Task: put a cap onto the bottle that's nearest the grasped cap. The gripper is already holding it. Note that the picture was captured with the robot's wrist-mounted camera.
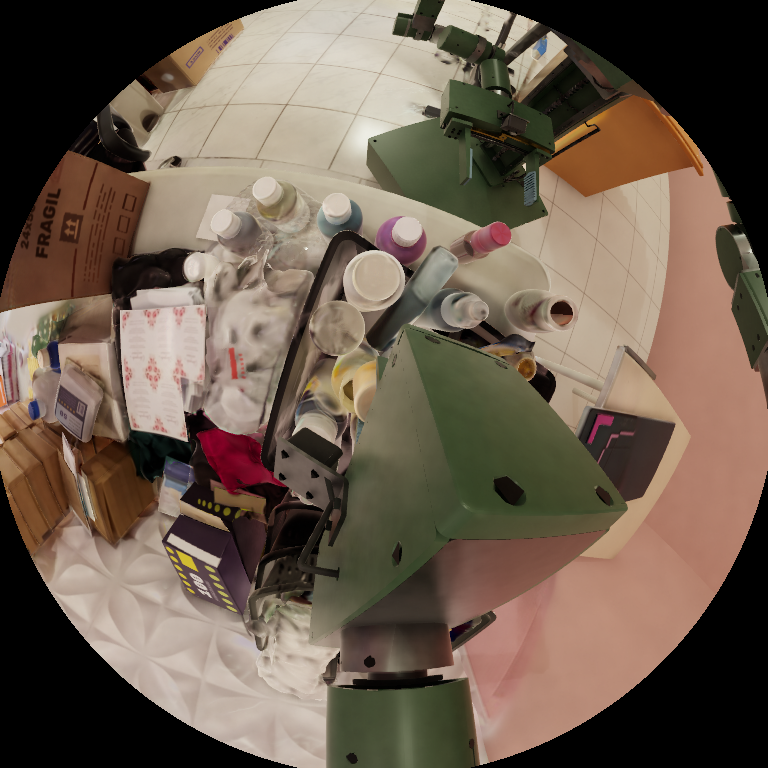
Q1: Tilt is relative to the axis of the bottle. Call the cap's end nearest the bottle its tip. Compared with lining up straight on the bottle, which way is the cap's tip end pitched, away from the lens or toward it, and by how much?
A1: Toward the lens, 14°
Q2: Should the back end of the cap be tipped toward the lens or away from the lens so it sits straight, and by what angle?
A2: Toward the lens, 14°
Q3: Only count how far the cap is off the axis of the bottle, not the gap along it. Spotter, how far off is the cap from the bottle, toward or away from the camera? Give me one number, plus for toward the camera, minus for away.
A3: +13.3 mm
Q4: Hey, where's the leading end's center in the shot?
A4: [377, 382]
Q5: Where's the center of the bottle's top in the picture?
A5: [358, 396]
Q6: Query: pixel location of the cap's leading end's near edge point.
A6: [376, 359]
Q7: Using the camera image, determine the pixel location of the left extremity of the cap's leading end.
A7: [352, 384]
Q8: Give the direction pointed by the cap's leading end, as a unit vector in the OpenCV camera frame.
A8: [-0.13, -0.51, 0.85]
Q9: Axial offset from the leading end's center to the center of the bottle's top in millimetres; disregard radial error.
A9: Unclear from this far: probably 0 to 20 mm. A closer look would settle it.
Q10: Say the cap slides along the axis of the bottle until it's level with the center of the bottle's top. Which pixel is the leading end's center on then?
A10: [376, 379]
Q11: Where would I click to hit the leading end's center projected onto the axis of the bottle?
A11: [358, 399]
